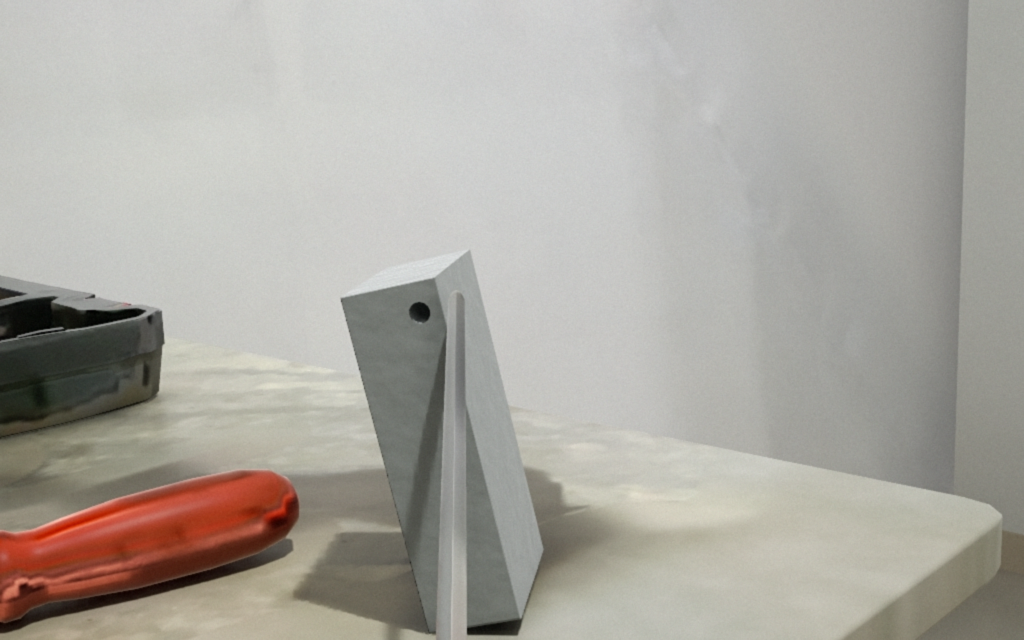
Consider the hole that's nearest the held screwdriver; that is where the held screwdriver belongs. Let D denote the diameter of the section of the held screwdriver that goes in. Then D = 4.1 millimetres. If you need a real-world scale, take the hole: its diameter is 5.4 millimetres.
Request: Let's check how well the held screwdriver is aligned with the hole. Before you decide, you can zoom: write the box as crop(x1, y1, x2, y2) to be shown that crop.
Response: crop(370, 210, 550, 390)
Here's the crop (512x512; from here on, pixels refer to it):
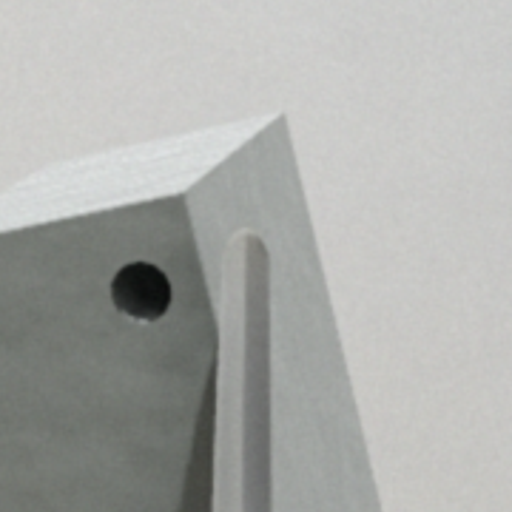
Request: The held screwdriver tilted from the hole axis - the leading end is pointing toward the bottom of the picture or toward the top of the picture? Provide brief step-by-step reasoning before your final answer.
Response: Leading end at (246, 235)
50 mm back along its center line: (242, 451)
If it were straight, that would be at (113, 359)
The difference has a component of 92.0 px toward the bottom of the picture
At about 13.47 px/mm, that's 92.0 / 13.47 = 6.8 mm
Its rear end leans asin(6.8 / 50) = 8° that way, so its leading end points toward the top of the picture
=> Up
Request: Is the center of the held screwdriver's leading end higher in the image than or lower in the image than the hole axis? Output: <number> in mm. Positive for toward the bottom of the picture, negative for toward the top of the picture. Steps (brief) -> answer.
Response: Leading end at (246, 235), hole at (141, 292)
Gap along the axis ≈ 1.6 mm
Pushed straight in, it lands at (250, 231)
Its miss has a component of 63.8 px toward the top of the picture
Scale that way ≈ 11.32 px/mm
Offset = 63.8 / 11.32 = 5.6 mm
=> -5.6
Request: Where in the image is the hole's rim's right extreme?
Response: (171, 293)
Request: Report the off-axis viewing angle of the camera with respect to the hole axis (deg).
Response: 17
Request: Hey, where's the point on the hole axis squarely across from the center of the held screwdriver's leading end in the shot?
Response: (137, 296)
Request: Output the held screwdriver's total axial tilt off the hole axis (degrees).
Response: 13
